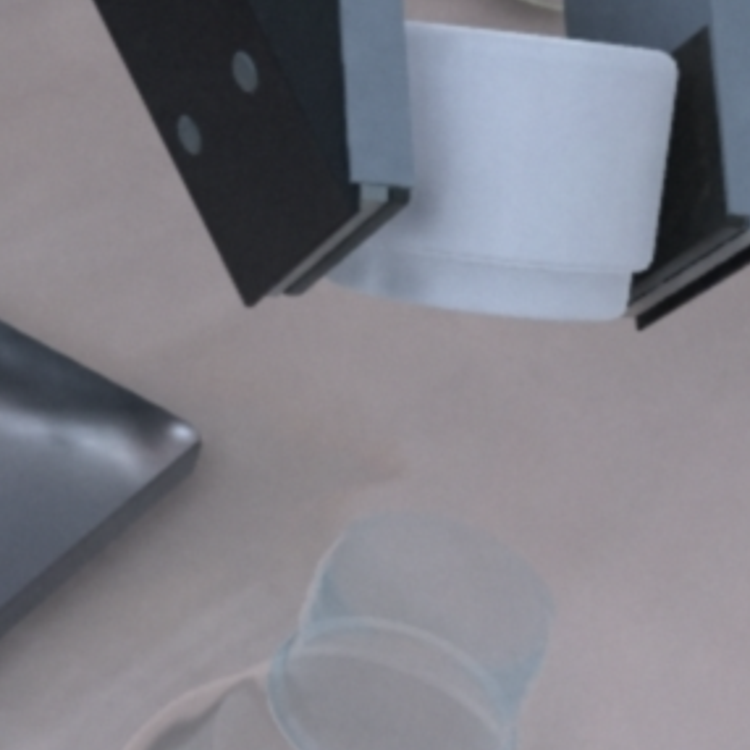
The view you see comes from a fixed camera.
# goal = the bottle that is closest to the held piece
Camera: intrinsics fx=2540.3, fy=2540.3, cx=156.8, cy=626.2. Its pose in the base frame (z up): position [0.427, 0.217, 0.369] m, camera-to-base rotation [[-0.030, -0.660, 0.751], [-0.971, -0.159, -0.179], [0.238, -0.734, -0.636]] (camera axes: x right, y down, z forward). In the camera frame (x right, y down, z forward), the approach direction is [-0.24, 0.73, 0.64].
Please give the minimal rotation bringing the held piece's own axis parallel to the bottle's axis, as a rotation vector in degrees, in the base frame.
[5, -26, 0]
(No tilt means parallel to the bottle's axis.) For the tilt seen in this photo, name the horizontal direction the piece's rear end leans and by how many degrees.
Left, 14°
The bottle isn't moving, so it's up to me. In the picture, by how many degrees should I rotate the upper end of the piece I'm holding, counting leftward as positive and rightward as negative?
-14°
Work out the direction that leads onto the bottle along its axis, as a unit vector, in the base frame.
[0.00, 0.00, -1.00]
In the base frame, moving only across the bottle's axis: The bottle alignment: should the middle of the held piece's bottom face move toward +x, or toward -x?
+x
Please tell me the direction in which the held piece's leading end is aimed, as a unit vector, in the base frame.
[-0.44, -0.09, -0.89]
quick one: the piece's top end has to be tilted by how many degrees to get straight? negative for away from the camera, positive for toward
+23°
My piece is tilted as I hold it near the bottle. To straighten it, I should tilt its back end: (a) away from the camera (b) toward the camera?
b
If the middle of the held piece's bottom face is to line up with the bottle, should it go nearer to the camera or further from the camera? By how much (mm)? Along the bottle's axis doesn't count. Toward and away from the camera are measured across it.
further, 6 mm
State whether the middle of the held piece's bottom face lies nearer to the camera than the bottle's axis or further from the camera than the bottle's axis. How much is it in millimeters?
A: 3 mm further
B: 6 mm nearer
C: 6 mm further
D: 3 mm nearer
B
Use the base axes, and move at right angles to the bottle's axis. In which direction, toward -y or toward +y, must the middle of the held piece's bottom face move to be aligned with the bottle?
-y
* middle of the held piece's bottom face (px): [473, 294]
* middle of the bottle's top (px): [437, 601]
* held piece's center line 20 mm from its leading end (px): [503, 83]
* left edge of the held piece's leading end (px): [323, 275]
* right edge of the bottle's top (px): [554, 647]
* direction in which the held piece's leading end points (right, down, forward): [-0.11, 0.96, 0.25]
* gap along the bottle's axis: 40 mm
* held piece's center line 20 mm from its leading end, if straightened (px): [543, 115]
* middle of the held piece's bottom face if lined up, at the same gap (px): [564, 295]
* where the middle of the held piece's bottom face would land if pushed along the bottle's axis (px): [352, 605]
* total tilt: 27°
